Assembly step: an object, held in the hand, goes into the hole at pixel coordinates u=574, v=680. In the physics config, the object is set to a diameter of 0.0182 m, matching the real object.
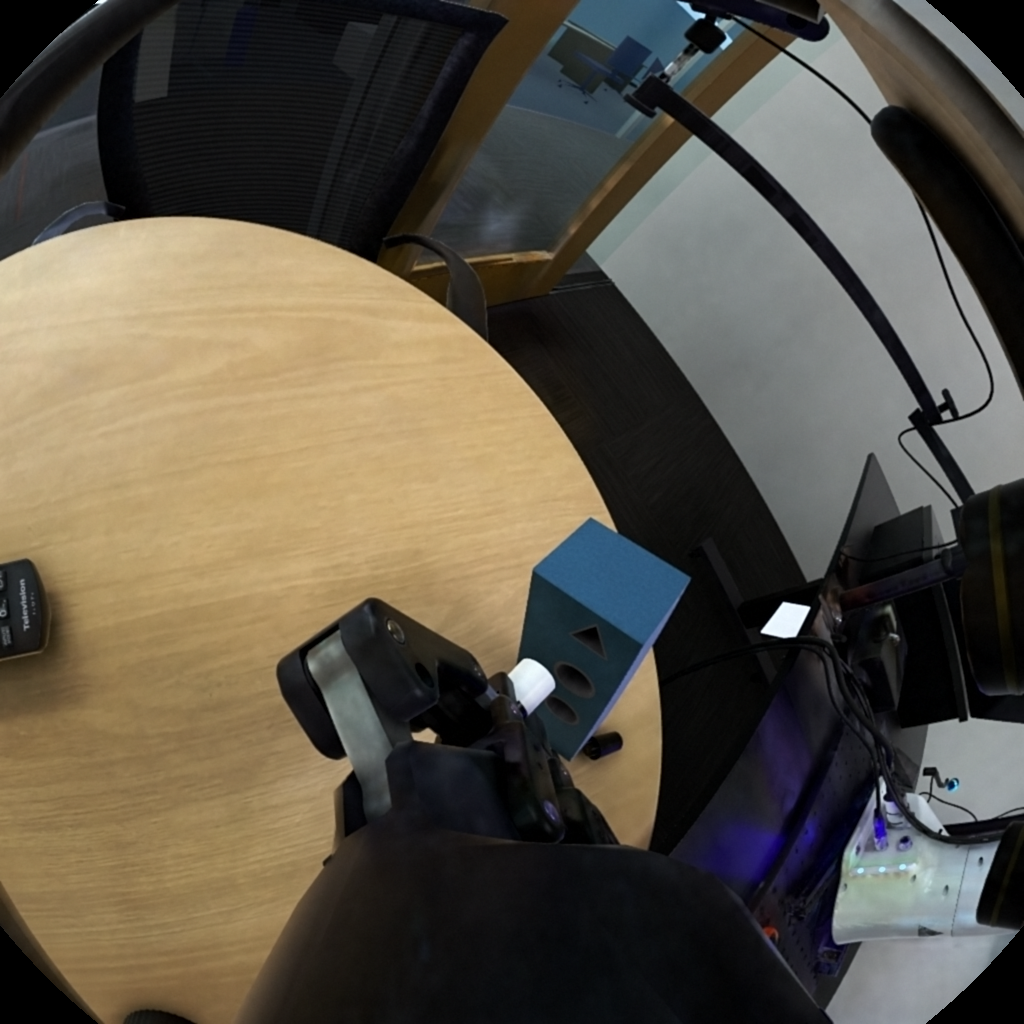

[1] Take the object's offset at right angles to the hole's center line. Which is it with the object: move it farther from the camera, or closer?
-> Move it farther from the camera, 7.3 mm.
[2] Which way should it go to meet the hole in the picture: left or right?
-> Right
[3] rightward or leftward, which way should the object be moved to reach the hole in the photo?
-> rightward
